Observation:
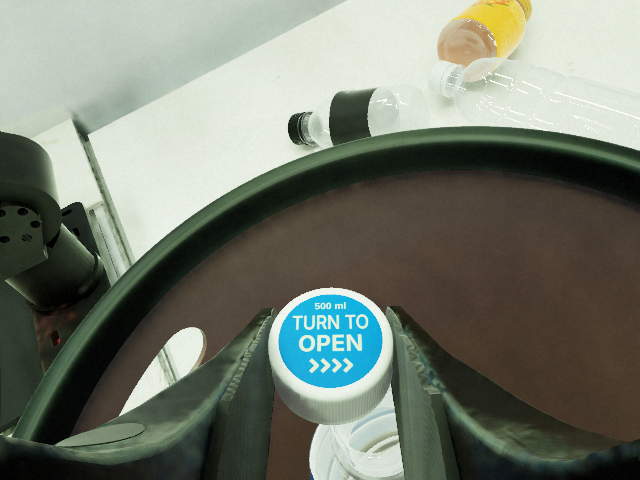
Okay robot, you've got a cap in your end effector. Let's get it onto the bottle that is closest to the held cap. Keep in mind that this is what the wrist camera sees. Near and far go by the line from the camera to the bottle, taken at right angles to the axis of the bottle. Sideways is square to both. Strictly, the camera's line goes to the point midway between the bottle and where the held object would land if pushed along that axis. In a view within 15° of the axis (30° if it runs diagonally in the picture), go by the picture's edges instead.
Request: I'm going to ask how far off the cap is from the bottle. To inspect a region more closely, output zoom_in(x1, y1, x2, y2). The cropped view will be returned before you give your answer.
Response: zoom_in(260, 230, 510, 480)
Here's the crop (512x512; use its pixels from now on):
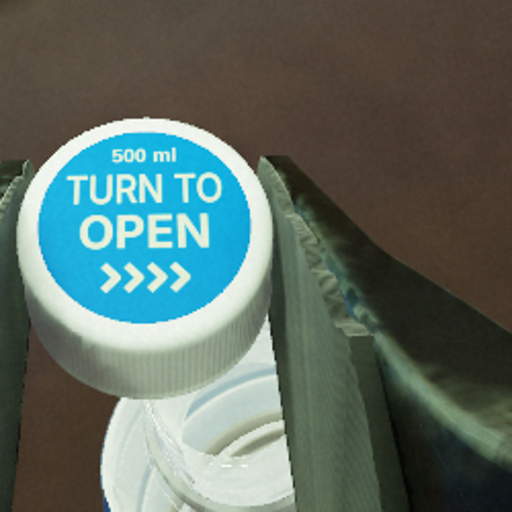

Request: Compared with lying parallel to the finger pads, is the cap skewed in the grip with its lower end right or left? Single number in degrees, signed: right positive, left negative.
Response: 0.5

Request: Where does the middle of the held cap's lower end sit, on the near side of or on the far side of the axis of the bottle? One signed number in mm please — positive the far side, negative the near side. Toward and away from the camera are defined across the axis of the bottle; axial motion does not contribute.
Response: 7

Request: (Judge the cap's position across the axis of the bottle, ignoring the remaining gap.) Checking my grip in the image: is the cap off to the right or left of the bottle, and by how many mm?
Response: Left, 4 mm

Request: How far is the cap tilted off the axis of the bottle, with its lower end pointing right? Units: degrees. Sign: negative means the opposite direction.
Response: -9.9
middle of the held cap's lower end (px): (147, 278)
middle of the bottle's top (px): (228, 374)
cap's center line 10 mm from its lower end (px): (145, 241)
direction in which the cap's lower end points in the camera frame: [0.05, 0.62, 0.78]
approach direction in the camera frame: [0.23, 0.60, 0.76]
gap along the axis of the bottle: 21 mm
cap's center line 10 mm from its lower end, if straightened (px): (130, 242)
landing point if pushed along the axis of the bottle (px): (179, 341)
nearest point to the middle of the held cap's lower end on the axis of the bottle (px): (201, 313)
